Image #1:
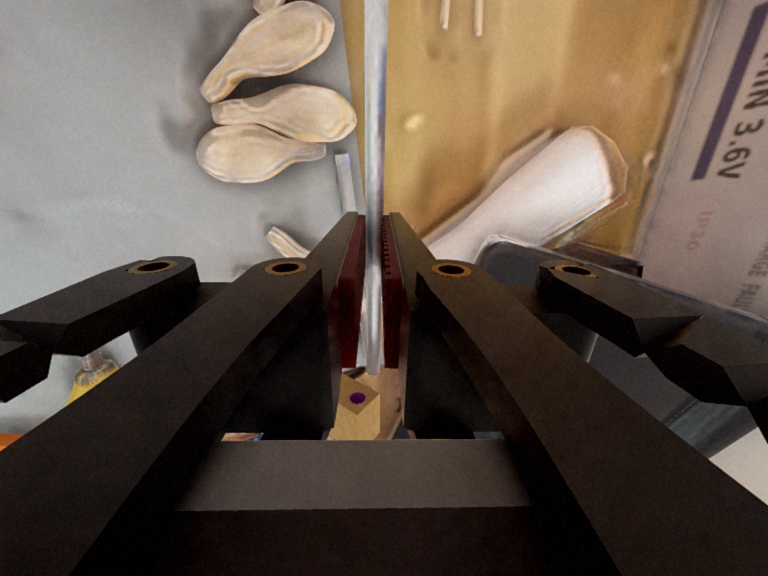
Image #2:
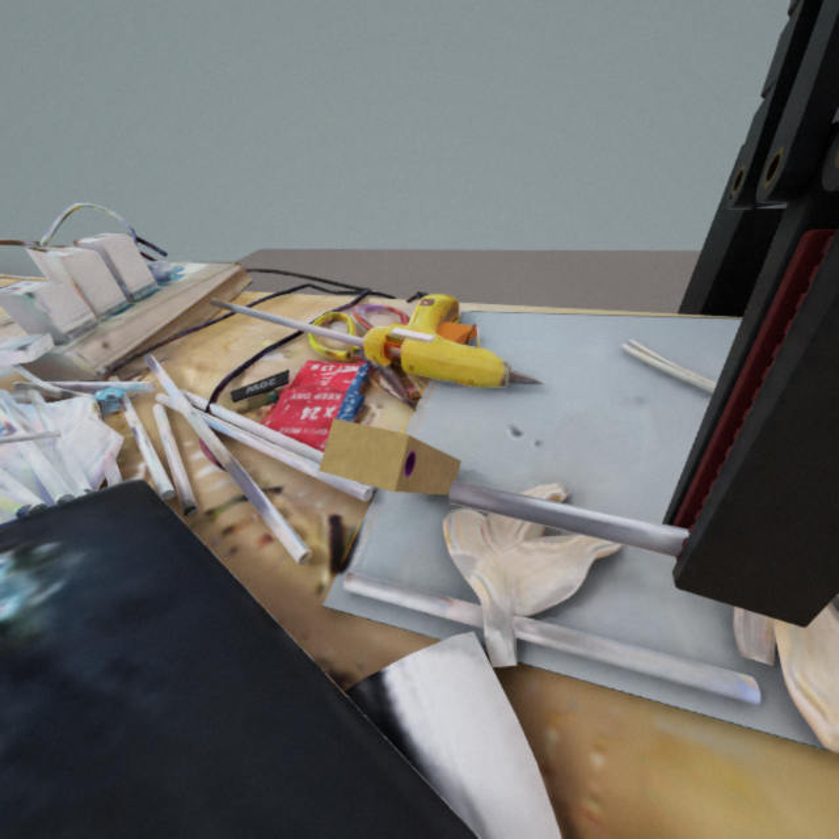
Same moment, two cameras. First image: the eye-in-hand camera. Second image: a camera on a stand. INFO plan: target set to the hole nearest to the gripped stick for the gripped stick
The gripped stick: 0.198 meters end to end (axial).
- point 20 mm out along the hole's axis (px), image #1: [356, 367]
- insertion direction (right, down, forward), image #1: [-0.01, 0.91, 0.41]
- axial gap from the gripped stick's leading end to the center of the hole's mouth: 17.6 mm
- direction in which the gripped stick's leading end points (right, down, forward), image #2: [-0.91, -0.14, 0.38]
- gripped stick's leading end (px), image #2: [452, 491]
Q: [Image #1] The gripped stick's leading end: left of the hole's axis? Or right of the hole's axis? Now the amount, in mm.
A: right, 8.3 mm
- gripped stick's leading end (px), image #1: [373, 371]
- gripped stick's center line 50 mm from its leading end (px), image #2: [644, 534]
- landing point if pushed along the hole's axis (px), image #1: [373, 397]
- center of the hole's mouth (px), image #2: [410, 463]
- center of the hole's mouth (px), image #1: [357, 398]
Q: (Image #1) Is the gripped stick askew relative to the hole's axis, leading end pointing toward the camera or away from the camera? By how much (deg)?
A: away, 3 degrees
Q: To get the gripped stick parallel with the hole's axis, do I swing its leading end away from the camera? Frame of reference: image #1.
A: no
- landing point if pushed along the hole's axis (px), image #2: [399, 478]
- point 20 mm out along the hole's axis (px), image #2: [467, 478]
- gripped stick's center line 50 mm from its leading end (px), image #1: [373, 282]
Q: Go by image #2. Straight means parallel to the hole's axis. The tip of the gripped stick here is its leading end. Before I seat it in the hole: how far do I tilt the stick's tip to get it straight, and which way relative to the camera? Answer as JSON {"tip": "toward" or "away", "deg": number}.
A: {"tip": "toward", "deg": 3}
